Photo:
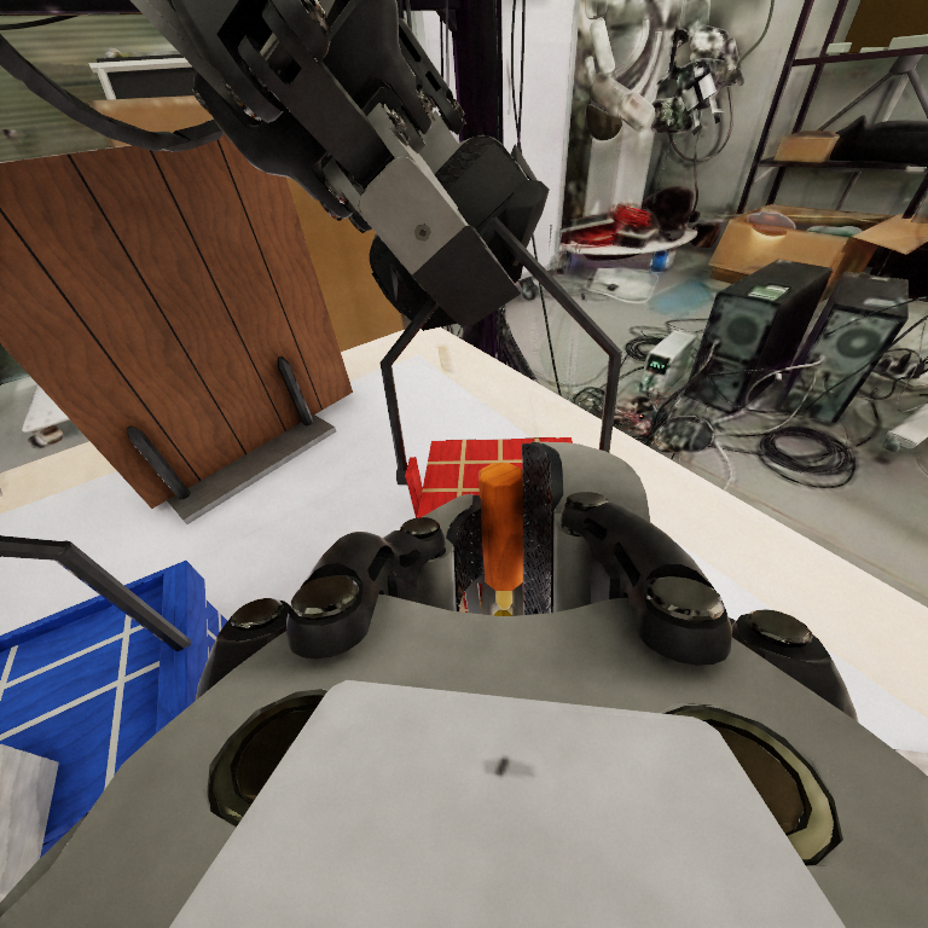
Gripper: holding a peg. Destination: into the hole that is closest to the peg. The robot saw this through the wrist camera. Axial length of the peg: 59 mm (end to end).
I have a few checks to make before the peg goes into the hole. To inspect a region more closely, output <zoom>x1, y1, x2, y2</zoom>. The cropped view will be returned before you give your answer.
<zoom>460, 520, 590, 650</zoom>
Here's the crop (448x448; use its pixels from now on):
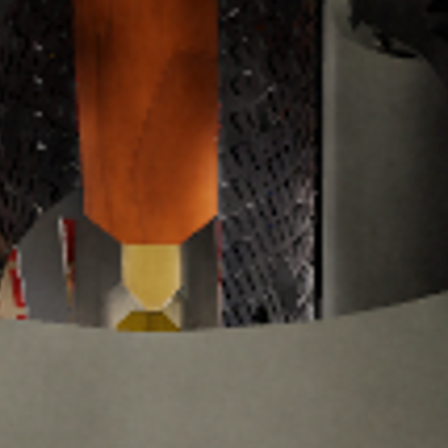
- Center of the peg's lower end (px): [152, 300]
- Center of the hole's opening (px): [146, 313]
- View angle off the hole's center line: 27°
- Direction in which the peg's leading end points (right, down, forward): [0.07, 0.85, 0.51]
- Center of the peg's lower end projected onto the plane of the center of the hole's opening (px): [153, 309]
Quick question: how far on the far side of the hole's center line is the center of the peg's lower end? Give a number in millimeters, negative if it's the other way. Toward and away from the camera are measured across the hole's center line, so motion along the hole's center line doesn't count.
1
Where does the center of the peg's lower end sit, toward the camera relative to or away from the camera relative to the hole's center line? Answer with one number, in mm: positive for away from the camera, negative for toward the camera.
1
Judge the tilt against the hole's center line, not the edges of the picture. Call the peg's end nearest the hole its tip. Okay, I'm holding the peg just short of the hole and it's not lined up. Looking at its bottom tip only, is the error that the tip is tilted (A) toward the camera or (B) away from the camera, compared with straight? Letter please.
A
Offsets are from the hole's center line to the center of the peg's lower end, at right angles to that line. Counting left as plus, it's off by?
-1 mm
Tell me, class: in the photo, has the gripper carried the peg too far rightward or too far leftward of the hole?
It has carried it too far rightward.
